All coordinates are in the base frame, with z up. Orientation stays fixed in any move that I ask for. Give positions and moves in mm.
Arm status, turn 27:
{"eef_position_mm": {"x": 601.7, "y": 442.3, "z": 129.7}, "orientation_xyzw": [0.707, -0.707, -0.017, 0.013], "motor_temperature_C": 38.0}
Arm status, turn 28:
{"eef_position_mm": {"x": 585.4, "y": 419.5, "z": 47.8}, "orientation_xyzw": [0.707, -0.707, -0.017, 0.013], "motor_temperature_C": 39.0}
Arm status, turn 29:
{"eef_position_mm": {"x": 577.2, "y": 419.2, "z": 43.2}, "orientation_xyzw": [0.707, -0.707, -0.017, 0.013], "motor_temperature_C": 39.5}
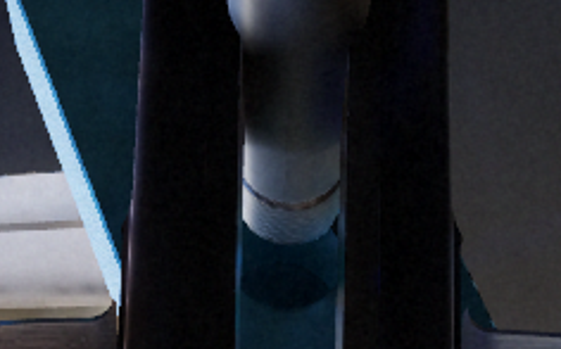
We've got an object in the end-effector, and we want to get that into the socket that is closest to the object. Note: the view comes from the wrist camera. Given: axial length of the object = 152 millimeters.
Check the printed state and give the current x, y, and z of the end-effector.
{"x": 577.2, "y": 419.2, "z": 43.2}
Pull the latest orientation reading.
[0.707, -0.707, -0.017, 0.013]
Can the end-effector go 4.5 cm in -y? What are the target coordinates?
{"x": 577.2, "y": 374.2, "z": 43.2}
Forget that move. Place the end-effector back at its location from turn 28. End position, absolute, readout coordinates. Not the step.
{"x": 585.4, "y": 419.5, "z": 47.8}
